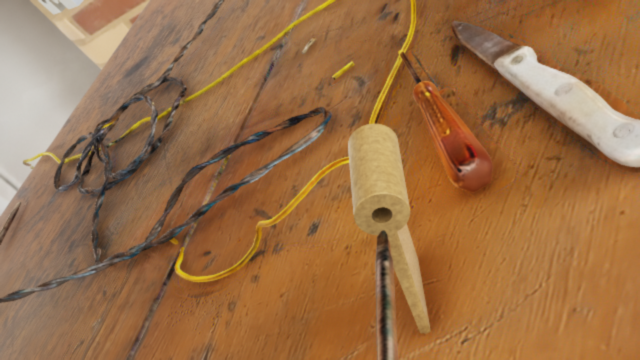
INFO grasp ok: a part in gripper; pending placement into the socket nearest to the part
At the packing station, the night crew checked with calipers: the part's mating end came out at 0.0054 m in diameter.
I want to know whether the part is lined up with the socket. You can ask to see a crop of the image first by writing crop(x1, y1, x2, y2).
crop(330, 180, 450, 300)
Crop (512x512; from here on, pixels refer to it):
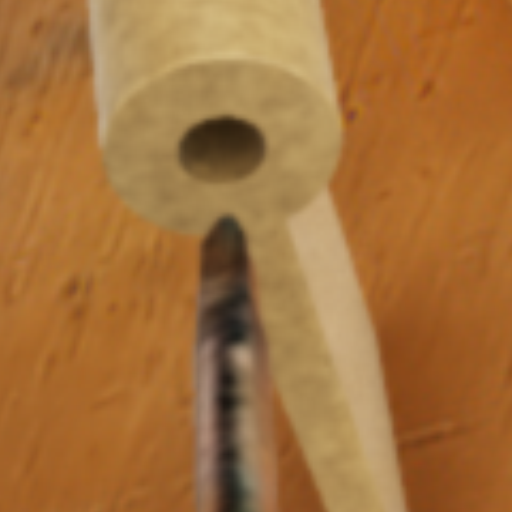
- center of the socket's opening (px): (222, 150)
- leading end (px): (227, 219)
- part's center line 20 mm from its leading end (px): (232, 375)
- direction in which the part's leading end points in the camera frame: [0.06, -0.49, 0.87]
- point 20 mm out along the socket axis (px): (245, 332)
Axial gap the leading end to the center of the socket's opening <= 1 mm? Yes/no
no
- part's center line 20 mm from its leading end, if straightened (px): (251, 411)
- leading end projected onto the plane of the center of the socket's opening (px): (218, 150)
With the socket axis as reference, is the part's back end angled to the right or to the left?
left
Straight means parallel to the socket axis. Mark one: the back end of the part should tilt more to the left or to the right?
right
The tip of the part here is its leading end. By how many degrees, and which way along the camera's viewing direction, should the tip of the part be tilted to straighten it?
10° toward the camera
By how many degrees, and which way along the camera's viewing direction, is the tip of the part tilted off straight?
10° away from the camera
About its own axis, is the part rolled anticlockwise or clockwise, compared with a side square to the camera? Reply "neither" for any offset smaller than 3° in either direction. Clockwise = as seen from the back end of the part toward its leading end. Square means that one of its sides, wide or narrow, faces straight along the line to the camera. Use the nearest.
anticlockwise
